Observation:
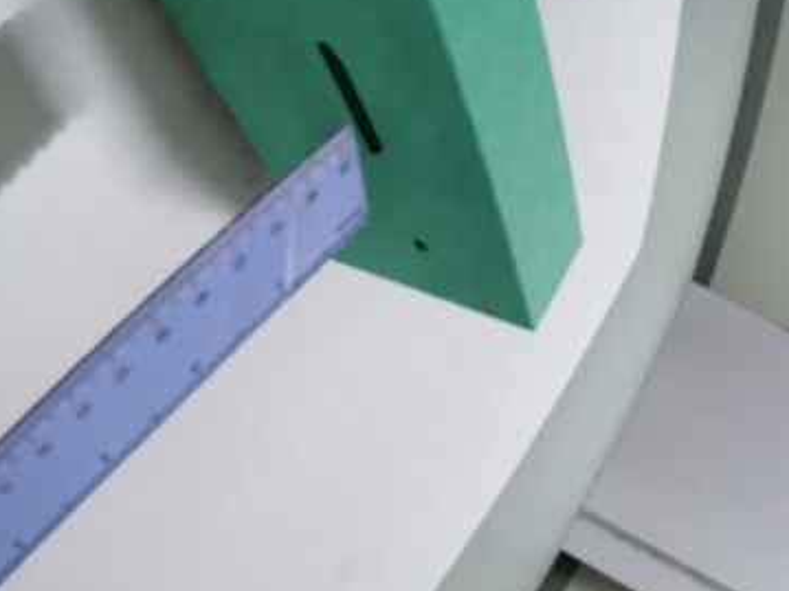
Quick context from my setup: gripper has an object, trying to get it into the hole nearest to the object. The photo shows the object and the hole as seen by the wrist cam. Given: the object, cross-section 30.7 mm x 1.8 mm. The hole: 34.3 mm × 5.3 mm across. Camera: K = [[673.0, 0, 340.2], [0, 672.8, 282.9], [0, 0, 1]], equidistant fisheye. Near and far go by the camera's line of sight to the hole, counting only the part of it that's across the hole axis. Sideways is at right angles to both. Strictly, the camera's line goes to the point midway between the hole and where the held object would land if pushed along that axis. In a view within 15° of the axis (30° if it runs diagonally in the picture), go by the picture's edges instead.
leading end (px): [361, 172]
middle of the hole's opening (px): [353, 102]
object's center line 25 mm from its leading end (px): [282, 245]
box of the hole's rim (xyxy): [317, 41, 382, 154]
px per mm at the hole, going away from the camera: 2.3
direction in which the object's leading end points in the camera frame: [0.66, -0.66, 0.36]
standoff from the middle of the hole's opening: 12.4 mm
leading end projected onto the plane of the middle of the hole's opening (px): [391, 134]
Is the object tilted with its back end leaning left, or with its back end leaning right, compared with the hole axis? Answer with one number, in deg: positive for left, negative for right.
9
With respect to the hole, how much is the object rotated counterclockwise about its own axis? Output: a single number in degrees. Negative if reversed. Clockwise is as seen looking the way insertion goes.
-11
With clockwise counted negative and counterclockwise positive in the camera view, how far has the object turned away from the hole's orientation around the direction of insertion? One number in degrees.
-11°
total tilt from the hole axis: 9°
